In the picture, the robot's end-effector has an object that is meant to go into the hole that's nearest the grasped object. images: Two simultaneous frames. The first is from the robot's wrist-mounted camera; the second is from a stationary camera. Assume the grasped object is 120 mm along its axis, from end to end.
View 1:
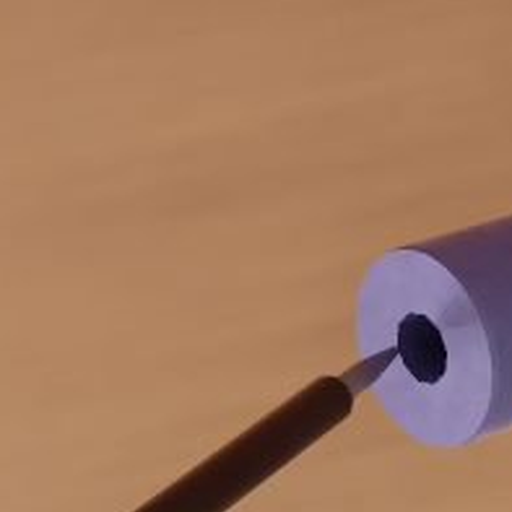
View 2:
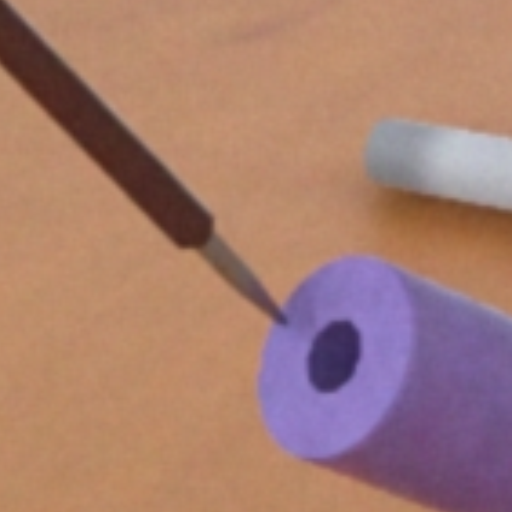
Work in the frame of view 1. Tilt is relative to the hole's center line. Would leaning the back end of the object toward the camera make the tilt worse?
Yes
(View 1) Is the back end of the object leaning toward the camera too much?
Yes
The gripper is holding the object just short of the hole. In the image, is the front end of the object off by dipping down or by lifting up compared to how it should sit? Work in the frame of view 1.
up
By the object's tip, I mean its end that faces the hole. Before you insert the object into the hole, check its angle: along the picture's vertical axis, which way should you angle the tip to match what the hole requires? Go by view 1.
Down
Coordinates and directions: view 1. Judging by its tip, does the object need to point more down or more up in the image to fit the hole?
down
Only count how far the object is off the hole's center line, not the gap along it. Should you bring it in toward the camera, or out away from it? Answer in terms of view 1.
Out away from it
